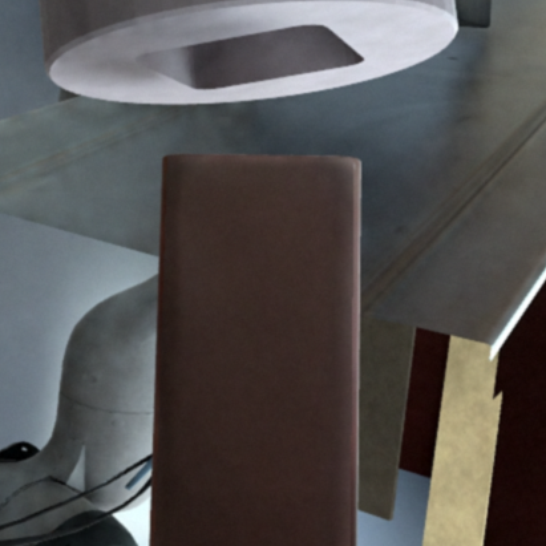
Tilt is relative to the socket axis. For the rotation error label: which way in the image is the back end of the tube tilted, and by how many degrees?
Left, 7.4°

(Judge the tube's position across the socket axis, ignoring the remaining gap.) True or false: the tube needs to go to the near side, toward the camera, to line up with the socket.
True
